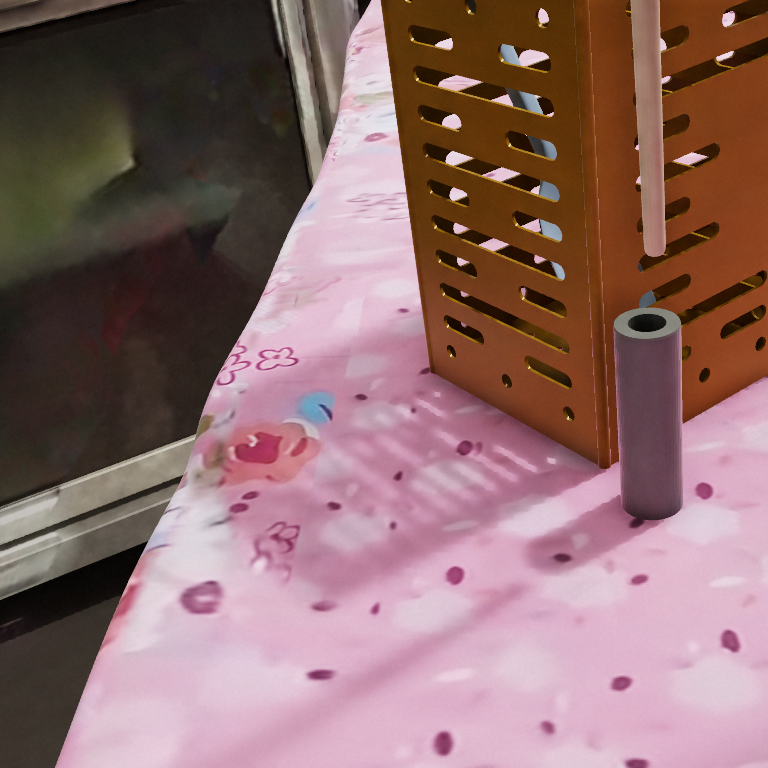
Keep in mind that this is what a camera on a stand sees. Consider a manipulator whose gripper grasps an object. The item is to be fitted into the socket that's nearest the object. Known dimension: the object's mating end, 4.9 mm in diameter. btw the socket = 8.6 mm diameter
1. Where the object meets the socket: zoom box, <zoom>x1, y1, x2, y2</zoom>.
<zoom>468, 140, 768, 440</zoom>
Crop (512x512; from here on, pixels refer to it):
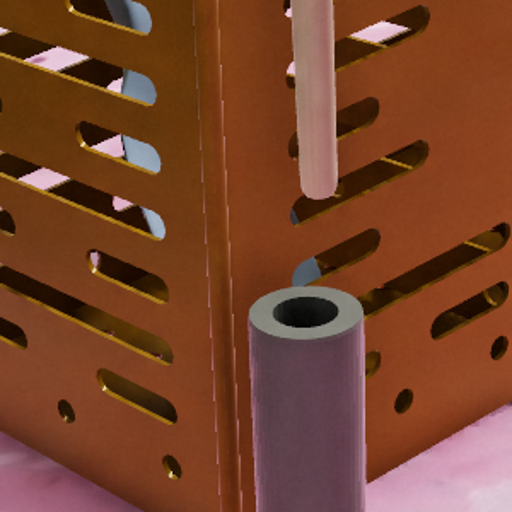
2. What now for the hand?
Swing the object's rear end 4° away from the camera, pivoting on its lower end. Shift the object 2.2 mm left and 3.6 mm away from the camera. Then push it straight in.
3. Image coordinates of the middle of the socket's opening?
[305, 312]
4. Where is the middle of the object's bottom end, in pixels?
[319, 193]
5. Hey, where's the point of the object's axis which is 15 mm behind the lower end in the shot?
[315, 87]
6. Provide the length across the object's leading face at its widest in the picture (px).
36 px
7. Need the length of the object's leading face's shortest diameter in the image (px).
17 px
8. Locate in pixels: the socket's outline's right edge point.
[339, 310]
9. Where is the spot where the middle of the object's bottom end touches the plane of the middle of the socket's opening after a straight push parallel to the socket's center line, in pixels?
[322, 324]
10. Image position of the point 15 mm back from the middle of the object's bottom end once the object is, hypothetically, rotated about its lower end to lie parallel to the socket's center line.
[316, 83]
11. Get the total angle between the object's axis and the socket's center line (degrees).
4°
